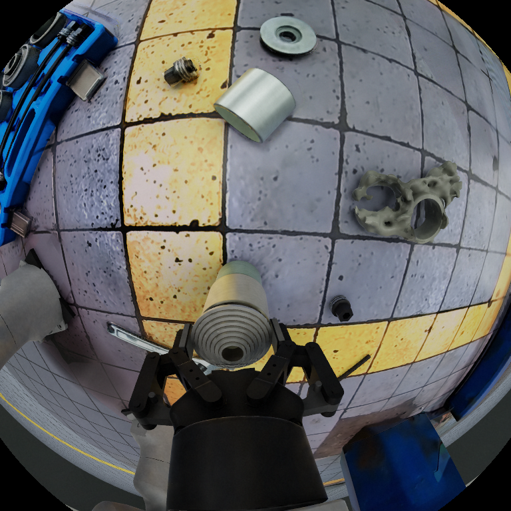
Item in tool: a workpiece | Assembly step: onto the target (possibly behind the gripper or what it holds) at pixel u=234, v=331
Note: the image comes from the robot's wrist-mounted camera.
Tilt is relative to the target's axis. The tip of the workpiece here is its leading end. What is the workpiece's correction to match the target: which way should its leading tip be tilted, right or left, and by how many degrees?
Right, 5 degrees
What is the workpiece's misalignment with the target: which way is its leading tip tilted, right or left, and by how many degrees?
Left, 5 degrees
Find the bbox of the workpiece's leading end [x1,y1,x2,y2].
[191, 304, 271, 366]
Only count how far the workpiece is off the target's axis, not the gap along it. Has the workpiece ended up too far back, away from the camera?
Yes
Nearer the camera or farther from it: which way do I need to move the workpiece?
Nearer the camera.
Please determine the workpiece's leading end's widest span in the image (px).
81 px
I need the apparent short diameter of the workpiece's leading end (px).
62 px
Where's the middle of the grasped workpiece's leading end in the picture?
[231, 338]
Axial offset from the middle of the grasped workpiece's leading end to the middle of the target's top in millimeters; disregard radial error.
7.5 mm
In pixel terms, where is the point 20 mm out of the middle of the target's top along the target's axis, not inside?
[233, 345]
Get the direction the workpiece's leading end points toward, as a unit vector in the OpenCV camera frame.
[-0.12, -0.30, 0.95]
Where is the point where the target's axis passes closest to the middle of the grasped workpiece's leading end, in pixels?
[234, 336]
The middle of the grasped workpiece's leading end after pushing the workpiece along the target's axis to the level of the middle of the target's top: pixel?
[232, 333]
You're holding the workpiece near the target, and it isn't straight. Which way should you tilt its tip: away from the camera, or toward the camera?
toward
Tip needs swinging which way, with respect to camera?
Toward the camera.
